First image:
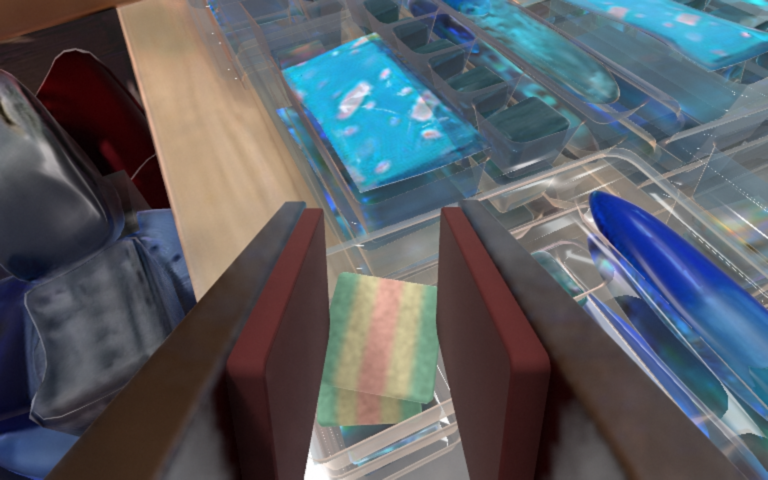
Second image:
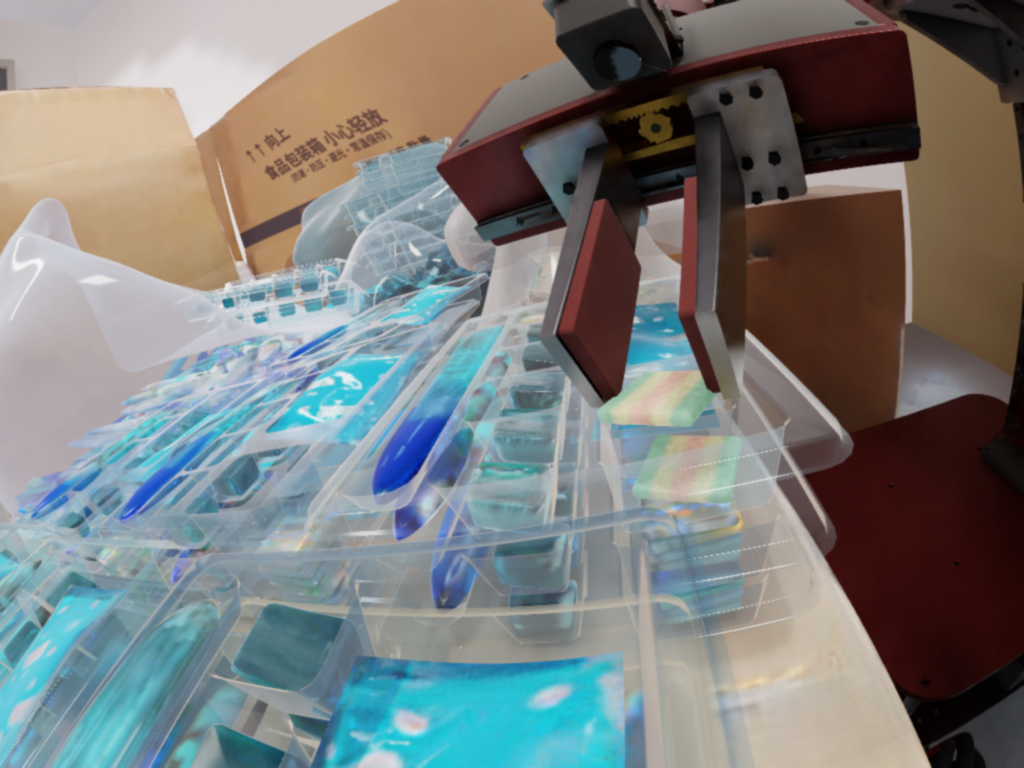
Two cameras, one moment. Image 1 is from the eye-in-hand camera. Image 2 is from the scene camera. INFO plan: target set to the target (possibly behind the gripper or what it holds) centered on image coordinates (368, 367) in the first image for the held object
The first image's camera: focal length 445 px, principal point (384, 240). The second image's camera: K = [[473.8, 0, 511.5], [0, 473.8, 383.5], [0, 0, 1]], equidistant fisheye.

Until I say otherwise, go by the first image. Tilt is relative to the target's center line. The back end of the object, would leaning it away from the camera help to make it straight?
Yes
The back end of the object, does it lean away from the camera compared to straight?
No
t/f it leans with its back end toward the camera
true
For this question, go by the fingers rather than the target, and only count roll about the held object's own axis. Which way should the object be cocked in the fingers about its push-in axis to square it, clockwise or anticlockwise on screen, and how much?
anticlockwise, 11.0°
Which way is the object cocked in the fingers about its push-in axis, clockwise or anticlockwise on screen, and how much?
clockwise, 11.0°
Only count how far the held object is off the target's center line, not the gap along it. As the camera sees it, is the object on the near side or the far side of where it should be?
the near side
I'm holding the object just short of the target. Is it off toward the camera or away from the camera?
It's off toward the camera.
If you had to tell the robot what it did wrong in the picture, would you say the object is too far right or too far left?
I'd say it's too far right.
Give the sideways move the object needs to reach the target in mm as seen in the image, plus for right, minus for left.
-3.8 mm
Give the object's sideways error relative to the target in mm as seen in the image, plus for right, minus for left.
+3.8 mm
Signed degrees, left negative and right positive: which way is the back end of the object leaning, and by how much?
+3.7°
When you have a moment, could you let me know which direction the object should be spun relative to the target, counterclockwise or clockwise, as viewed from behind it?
Counterclockwise
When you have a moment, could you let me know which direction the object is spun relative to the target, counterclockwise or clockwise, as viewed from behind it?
Clockwise
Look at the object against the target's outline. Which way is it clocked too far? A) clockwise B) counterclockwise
A
